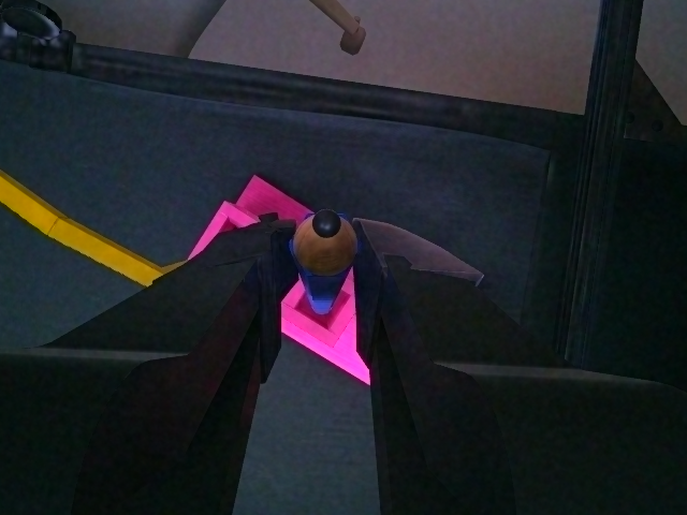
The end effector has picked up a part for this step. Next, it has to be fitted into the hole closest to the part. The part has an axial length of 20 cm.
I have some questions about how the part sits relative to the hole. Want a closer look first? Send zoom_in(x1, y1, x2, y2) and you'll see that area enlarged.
zoom_in(280, 240, 390, 350)
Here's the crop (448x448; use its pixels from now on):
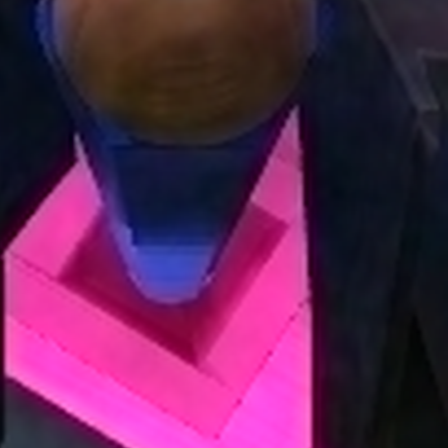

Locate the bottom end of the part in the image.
[171, 260]

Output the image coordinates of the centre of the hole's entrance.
[172, 253]

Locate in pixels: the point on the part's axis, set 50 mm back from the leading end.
[172, 234]

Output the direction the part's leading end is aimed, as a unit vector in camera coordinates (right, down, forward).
[-0.04, 0.14, 0.99]

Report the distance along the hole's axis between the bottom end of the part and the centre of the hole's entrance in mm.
Can't tell exactly from nearly end-on: probably 0 to 10 mm. A look from the side would settle it.

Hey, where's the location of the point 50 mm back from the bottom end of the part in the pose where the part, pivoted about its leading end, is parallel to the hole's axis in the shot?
[195, 333]

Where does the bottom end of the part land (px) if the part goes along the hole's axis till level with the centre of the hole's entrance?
[170, 257]

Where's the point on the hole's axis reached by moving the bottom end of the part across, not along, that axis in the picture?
[173, 256]

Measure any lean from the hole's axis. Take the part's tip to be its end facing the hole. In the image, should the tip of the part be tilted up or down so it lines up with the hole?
up

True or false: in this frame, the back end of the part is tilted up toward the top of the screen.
True

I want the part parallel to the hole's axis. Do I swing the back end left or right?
right

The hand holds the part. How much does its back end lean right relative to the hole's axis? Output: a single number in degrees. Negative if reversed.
-2

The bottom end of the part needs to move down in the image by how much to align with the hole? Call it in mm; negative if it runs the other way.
-1
